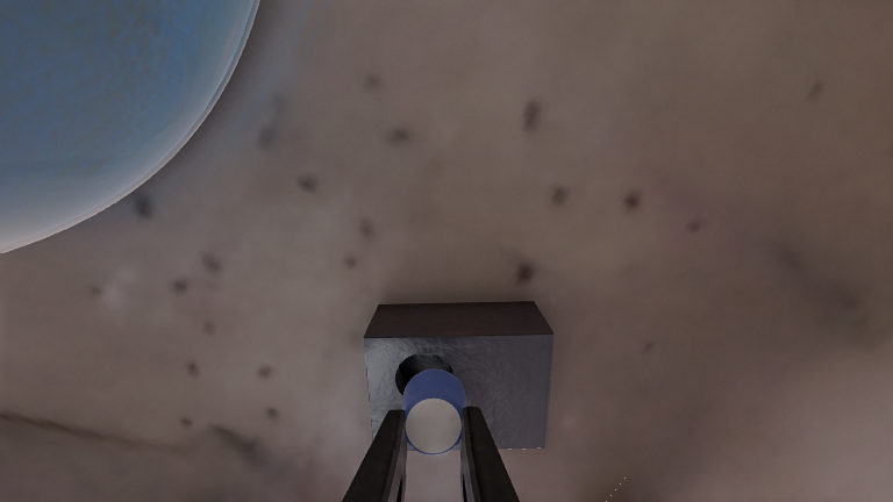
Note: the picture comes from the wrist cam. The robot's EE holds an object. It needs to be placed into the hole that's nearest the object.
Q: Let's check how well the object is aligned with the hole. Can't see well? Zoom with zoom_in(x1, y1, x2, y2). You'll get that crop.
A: zoom_in(350, 280, 550, 480)
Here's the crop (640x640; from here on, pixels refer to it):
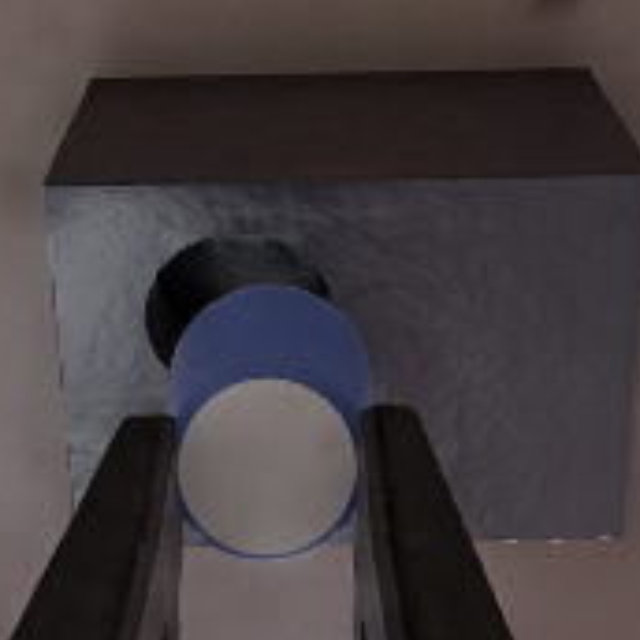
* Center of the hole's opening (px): (239, 317)
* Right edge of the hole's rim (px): (334, 323)

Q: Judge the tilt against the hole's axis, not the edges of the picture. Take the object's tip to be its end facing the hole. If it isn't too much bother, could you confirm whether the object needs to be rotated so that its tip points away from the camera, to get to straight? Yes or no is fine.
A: No

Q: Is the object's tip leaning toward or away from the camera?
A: It's leaning away from the camera.

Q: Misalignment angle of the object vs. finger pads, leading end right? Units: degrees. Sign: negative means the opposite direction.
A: 0
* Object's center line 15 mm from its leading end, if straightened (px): (264, 502)

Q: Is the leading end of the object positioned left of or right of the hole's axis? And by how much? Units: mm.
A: Right, 3.7 mm

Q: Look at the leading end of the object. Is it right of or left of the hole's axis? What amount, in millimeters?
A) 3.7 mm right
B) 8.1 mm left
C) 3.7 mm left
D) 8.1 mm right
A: A
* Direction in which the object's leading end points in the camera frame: [-0.02, -0.02, 1.00]
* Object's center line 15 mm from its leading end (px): (267, 464)

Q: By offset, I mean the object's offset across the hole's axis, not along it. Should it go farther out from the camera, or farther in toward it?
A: Farther out from the camera, 2.3 mm.
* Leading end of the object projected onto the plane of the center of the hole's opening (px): (273, 301)
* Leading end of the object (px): (270, 383)
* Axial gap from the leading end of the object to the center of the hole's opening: 13.3 mm
